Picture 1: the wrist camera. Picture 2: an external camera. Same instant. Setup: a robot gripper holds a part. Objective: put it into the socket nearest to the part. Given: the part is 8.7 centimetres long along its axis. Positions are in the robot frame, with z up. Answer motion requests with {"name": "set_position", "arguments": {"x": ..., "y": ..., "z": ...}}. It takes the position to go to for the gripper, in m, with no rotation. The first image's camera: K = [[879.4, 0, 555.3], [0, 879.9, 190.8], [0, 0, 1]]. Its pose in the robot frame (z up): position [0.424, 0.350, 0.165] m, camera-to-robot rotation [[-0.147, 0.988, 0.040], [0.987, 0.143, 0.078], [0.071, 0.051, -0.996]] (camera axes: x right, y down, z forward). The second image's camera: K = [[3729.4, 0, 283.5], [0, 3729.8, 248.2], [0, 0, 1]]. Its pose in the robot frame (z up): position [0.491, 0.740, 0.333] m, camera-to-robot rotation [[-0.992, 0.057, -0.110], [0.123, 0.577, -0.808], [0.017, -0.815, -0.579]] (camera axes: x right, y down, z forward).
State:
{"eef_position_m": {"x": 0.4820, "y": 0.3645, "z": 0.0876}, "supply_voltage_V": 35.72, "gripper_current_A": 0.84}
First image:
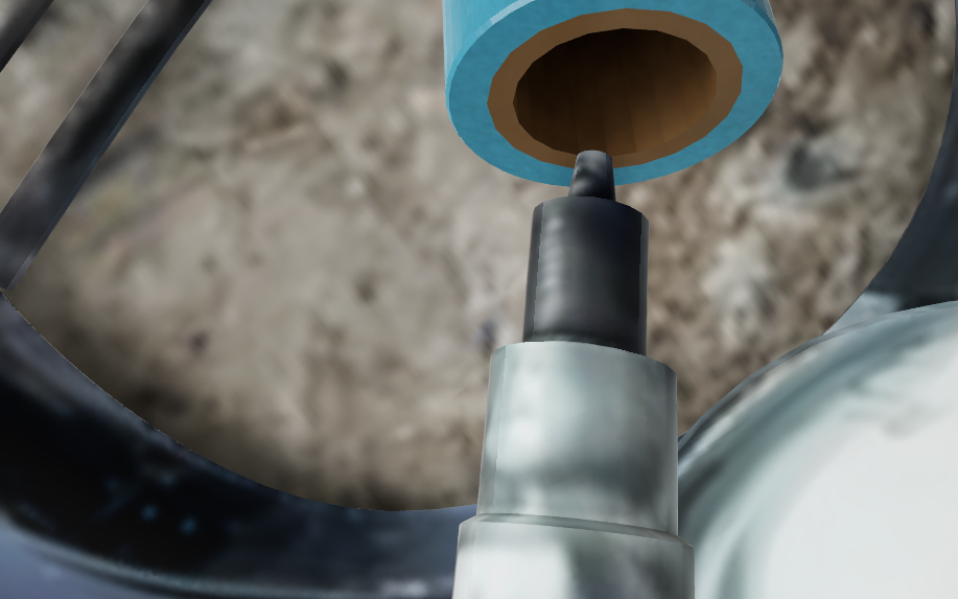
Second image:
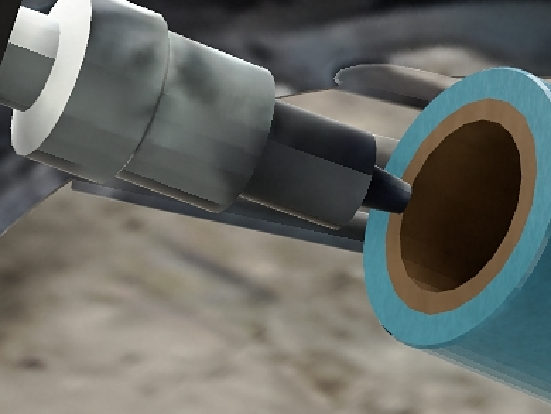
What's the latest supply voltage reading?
35.72 V
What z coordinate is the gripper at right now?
0.0876 m
